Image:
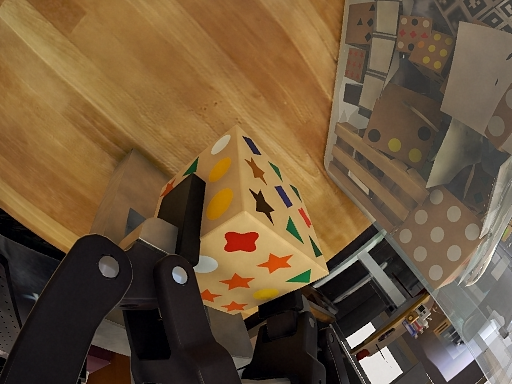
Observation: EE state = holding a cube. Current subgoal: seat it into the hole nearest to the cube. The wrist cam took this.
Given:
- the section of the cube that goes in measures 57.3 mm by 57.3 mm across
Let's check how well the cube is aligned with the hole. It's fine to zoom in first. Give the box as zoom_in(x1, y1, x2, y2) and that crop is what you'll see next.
zoom_in(70, 84, 370, 384)
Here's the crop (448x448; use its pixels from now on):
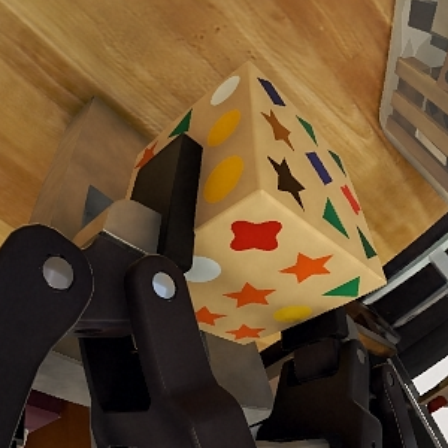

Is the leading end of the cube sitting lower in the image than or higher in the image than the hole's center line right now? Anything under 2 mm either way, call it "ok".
lower

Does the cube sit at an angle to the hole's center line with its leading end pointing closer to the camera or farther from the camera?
farther

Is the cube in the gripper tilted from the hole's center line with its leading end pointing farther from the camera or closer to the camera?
farther

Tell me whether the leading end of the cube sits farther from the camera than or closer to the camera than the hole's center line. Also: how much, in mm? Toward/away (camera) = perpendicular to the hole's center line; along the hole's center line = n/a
closer, 3.1 mm

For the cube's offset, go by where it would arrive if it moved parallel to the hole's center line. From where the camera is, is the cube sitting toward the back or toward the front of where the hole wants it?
front

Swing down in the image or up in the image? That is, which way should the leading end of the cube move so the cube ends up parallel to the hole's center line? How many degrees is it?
down, 4.3°

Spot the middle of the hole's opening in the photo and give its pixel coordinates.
(144, 273)

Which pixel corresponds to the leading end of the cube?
(185, 252)

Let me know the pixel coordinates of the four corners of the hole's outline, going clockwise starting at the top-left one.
(89, 183), (189, 252), (212, 364), (69, 307)

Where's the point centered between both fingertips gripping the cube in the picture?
(245, 203)

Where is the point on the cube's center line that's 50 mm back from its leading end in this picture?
(298, 181)

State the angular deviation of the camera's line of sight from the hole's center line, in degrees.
55.6°

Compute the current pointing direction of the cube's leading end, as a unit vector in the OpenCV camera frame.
[-0.78, 0.53, 0.34]

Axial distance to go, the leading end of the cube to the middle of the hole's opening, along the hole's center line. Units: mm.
22.0 mm

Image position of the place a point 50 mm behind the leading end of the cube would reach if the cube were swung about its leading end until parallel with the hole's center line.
(296, 165)

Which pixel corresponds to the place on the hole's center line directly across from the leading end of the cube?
(183, 243)

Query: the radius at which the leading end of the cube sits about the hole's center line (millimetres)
4.1 mm
